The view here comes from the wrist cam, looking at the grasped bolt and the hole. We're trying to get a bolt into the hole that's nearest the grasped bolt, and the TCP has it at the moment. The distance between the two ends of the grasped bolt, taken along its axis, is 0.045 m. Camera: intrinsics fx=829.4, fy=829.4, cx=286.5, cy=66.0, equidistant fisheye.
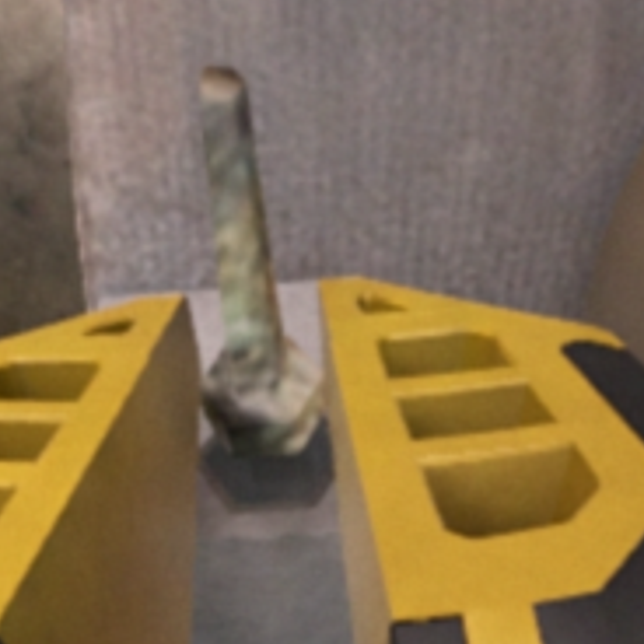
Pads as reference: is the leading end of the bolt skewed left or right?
right
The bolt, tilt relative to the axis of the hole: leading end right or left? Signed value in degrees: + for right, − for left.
1
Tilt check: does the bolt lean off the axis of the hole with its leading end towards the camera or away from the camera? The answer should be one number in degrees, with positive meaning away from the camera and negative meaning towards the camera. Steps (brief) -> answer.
If it were straight, the bolt would be seen about 45° from end-on
It's seen about 39° from end-on
Its tail end leans 45 - 39 = 6° towards the camera, so its leading end points away from the camera
Answer: 6
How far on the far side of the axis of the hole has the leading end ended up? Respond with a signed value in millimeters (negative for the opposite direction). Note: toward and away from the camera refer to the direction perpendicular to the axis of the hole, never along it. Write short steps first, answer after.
Leading end at (265, 411), hole at (272, 454)
Gap along the axis ≈ 15.8 mm
Pushed straight in, it lands at (279, 491)
Its miss has a component of 38.2 px towards the camera
Scale that way ≈ 5.35 px/mm
Offset = 38.2 / 5.35 = 7.1 mm
Answer: -7.1
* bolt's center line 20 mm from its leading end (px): (241, 295)
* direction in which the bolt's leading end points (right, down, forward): [0.11, 0.88, 0.47]
